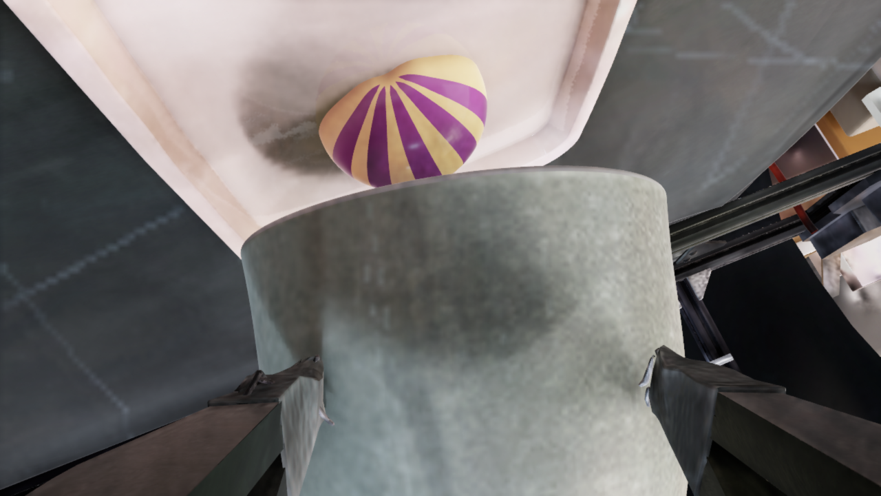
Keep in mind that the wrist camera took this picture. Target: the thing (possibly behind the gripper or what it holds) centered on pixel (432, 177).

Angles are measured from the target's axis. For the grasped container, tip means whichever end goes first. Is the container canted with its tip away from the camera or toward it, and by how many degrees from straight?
Tip toward the camera, 6.5°
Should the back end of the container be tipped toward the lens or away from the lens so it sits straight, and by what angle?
Toward the lens, 6.5°
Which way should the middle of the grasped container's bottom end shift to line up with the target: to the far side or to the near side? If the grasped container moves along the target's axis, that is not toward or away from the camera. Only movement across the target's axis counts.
Far side
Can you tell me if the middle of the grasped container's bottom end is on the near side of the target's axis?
Yes
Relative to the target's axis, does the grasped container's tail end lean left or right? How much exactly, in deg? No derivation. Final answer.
Left, 15.3°
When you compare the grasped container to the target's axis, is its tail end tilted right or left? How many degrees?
Left, 15.3°
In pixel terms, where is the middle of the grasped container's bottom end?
[455, 229]
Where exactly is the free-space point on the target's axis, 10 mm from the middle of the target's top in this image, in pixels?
[443, 204]
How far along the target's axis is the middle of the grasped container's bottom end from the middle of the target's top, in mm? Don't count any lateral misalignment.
20.8 mm
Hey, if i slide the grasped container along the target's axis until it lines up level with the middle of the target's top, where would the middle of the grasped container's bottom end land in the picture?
[429, 171]
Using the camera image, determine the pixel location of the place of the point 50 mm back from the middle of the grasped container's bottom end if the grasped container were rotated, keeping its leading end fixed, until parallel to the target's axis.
[522, 384]
